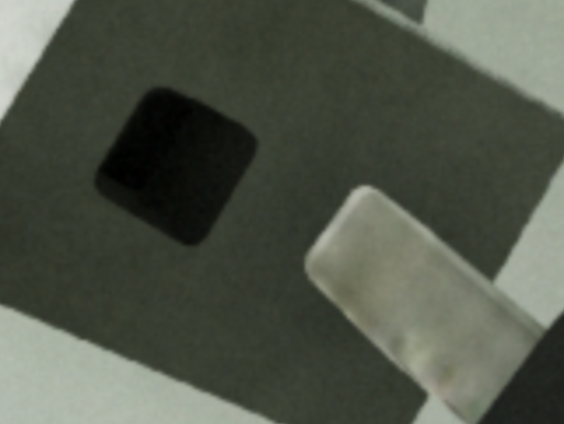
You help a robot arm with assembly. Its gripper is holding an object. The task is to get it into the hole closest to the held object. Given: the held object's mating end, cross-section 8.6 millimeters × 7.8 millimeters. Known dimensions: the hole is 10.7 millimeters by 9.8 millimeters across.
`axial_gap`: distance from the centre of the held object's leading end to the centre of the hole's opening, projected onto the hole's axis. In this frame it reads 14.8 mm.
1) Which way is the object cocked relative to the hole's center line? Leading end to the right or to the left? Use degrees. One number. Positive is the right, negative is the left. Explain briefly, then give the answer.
Leading end at (341, 231)
20 mm back along its center line: (469, 343)
If it were straight, that would be at (474, 343)
The difference has a component of 4.8 px to the left
At about 14.76 px/mm, that's 4.8 / 14.76 = 0.3 mm
Its rear end leans asin(0.3 / 20) = 1° that way, so its leading end points to the right
Answer: 1
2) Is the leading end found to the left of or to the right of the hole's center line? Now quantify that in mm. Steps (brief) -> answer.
Leading end at (341, 231), hole at (176, 165)
Gap along the axis ≈ 14.8 mm
Pushed straight in, it lands at (260, 162)
Its miss has a component of 85.2 px to the right
Scale that way ≈ 12.98 px/mm
Offset = 85.2 / 12.98 = 6.6 mm
Answer: 6.6 mm right
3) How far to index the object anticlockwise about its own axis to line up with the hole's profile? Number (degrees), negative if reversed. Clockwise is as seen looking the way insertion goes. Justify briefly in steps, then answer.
Across its leading end, its midline runs from (308, 276) to (374, 186)
Matched to the hole, that would run from (313, 278) to (369, 183)
So it's rolled about 7° clockwise
Answer: 7
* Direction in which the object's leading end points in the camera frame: [-0.51, -0.17, 0.85]
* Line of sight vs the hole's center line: 29 degrees
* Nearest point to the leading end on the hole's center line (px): (252, 236)
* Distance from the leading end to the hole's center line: 6.7 mm
